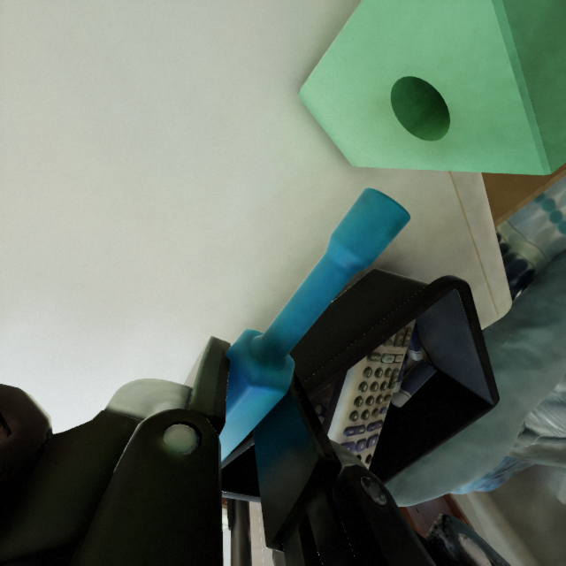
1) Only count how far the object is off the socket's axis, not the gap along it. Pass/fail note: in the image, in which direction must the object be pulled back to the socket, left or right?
Left
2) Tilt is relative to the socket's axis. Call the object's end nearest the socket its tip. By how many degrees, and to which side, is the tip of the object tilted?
8° to the left
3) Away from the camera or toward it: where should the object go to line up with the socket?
Away from it
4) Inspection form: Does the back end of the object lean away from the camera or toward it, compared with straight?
The back end leans 3° away from the camera.
